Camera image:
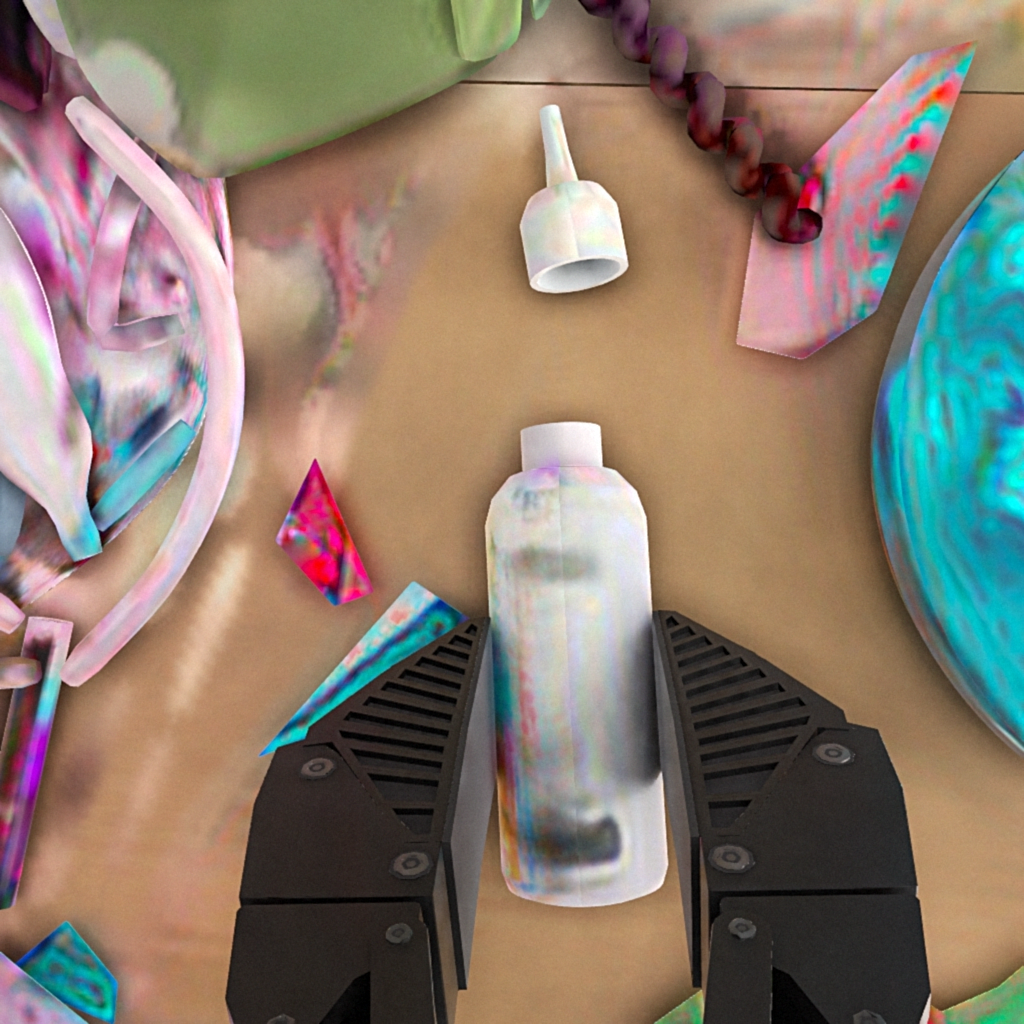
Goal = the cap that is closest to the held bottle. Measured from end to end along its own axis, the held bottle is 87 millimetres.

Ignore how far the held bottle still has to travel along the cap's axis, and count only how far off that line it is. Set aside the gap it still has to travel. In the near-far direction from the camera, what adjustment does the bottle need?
Move it farther from the camera.
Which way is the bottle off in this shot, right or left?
It's off to the left.
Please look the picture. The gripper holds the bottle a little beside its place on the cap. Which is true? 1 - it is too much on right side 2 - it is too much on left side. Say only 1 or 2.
2
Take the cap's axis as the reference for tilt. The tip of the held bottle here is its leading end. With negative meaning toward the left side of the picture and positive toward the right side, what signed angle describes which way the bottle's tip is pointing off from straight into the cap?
+7°
